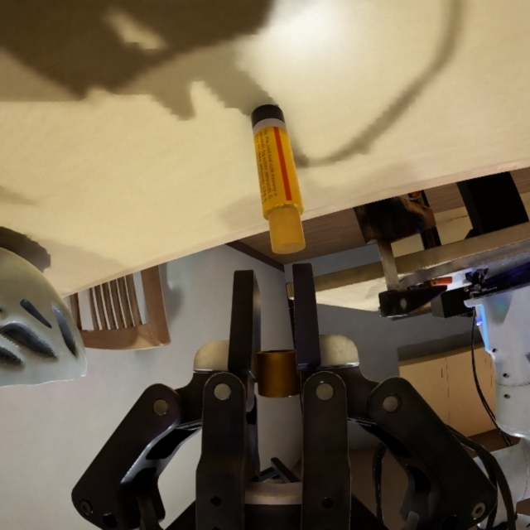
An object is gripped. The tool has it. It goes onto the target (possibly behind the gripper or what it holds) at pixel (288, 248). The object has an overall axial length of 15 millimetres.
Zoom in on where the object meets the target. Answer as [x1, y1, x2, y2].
[120, 170, 380, 430]
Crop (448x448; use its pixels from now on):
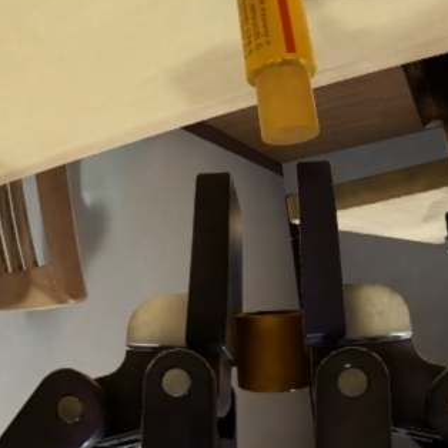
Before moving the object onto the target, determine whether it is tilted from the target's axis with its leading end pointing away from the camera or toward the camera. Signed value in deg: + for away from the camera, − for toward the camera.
0
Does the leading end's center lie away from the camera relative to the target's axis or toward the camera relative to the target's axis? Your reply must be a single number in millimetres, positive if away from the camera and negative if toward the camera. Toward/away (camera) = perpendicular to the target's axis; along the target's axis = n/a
8.0
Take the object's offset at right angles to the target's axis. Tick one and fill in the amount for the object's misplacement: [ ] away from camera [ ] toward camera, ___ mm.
Away from camera, 8.0 mm
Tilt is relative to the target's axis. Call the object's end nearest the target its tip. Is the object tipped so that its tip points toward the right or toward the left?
Its tip points toward the right.
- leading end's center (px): [271, 312]
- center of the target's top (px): [290, 135]
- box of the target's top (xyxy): [262, 125, 319, 145]
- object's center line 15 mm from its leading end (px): [275, 383]
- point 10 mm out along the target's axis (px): [297, 184]
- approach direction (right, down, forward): [-0.11, -0.96, 0.26]
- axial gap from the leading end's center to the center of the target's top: 34.2 mm
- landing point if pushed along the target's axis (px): [252, 152]
